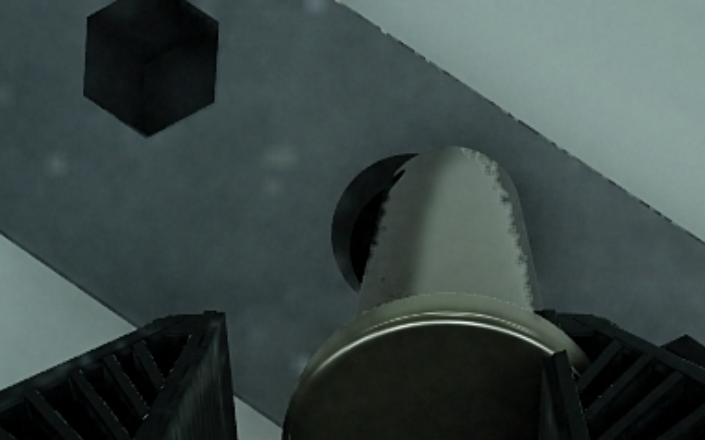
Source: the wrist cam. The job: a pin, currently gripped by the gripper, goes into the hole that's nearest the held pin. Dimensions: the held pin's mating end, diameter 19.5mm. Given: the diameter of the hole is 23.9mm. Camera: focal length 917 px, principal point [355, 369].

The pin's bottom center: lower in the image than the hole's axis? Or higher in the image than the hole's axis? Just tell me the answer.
higher

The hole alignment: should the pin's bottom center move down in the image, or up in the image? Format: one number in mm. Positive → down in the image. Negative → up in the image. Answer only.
1.7

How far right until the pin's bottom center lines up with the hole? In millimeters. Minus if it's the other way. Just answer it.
-5.8

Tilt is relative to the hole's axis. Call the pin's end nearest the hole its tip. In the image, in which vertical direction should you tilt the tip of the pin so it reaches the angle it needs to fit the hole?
Down

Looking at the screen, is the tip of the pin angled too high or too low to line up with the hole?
Too high

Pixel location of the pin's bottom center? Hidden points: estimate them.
[449, 215]

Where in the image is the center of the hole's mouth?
[410, 234]

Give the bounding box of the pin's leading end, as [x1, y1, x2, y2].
[379, 145, 520, 281]

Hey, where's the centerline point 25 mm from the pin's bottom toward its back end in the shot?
[449, 281]

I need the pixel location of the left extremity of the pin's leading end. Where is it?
[379, 216]

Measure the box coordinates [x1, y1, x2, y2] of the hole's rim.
[331, 153, 490, 313]

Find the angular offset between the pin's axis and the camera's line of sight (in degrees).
17.5

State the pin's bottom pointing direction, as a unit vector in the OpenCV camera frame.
[0.09, -0.45, 0.89]
